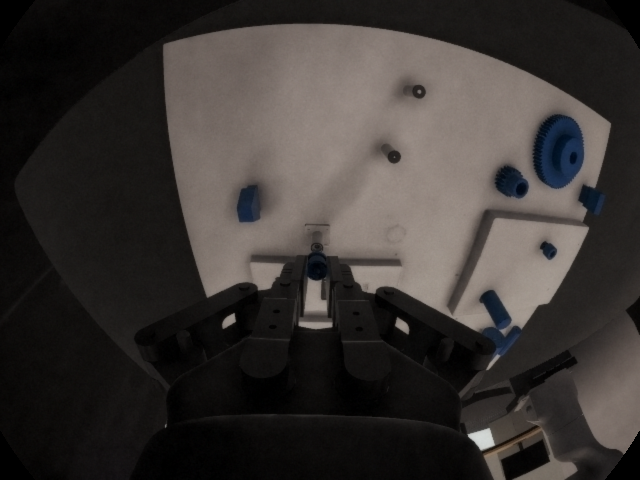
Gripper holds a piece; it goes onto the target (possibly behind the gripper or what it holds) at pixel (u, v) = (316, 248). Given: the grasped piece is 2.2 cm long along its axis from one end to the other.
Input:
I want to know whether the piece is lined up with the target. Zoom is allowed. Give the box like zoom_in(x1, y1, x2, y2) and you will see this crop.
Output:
zoom_in(270, 200, 370, 300)
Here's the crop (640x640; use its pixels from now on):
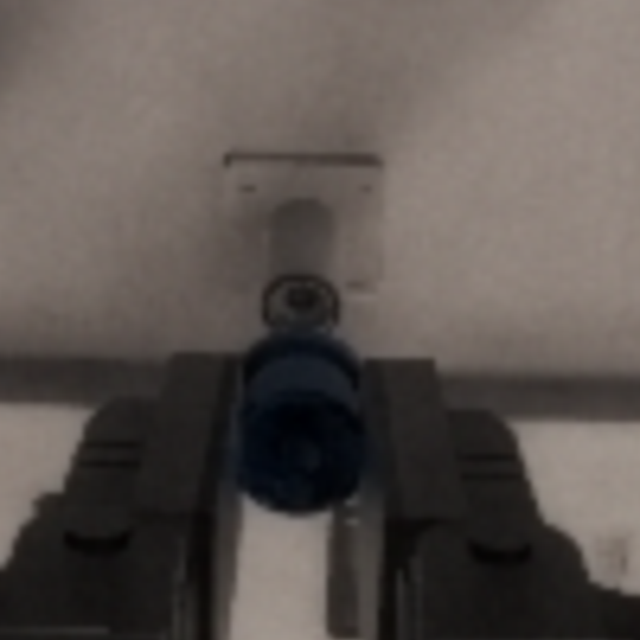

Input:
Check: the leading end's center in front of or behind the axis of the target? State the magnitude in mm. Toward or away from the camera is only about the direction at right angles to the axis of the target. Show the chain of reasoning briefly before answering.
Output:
Leading end at (299, 391), target at (300, 310)
Gap along the axis ≈ 6.3 mm
Pushed straight on, it lands at (300, 355)
Its miss has a component of 45.0 px away from the viewer
Scale that way ≈ 7.88 px/mm
Offset = 45.0 / 7.88 = 5.7 mm
Answer: Behind, 5.7 mm

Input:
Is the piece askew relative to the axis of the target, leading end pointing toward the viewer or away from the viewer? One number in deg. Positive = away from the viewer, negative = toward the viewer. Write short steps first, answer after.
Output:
If it were straight, the piece would be seen about 37° from end-on
It's seen about 23° from end-on
Its back end leans 37 - 23 = 14° toward the viewer, so its leading end points away from the viewer
Answer: 14

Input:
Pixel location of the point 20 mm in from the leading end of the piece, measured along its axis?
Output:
(297, 478)

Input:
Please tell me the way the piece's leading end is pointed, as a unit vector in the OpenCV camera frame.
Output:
[0.00, -0.32, 0.95]

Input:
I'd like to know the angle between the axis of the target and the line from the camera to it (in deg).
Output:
34 deg

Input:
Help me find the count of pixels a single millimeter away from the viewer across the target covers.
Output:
8.0

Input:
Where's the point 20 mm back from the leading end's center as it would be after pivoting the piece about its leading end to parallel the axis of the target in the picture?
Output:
(296, 521)

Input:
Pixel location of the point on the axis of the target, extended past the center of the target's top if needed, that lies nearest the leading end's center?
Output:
(299, 345)

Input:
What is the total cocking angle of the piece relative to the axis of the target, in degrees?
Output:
14 deg
